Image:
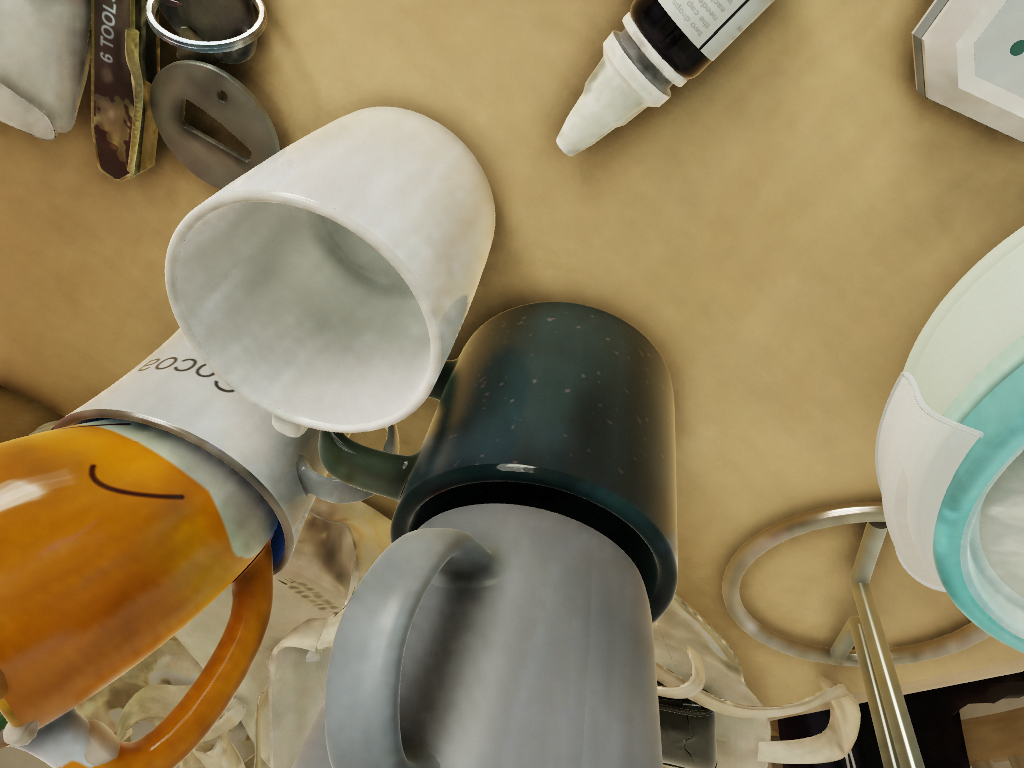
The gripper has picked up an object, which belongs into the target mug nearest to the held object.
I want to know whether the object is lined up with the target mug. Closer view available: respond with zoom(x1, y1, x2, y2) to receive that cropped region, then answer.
zoom(230, 248, 750, 768)
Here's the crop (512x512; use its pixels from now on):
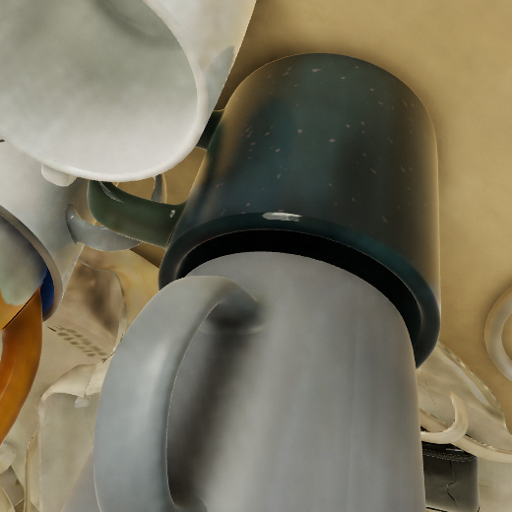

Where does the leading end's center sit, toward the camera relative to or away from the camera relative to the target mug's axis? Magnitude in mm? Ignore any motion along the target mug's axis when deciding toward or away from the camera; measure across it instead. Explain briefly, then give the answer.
Leading end at x=288, y=328, target mug at x=292, y=319
Gap along the axis ≈ 7.0 mm
Pushed straight in, it lands at x=291, y=309
Its miss has a component of 9.5 px toward the camera
Scale that way ≈ 1.75 px/mm
Offset = 9.5 / 1.75 = 5.4 mm
So: toward, 5.4 mm

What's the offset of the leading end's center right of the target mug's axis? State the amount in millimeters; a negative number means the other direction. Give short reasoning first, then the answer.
Leading end at x=288, y=328, target mug at x=292, y=319
Gap along the axis ≈ 7.0 mm
Pushed straight in, it lands at x=291, y=309
Its miss has a component of 2.5 px left
Scale that way ≈ 3.05 px/mm
Offset = 2.5 / 3.05 = 0.8 mm
So: -0.8
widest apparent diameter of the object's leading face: 239 px
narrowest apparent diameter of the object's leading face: 134 px
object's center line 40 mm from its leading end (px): x=262, y=459
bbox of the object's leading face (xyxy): [174, 249, 409, 391]
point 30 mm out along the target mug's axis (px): x=275, y=407
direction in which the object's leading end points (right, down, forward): [0.19, -0.62, 0.76]
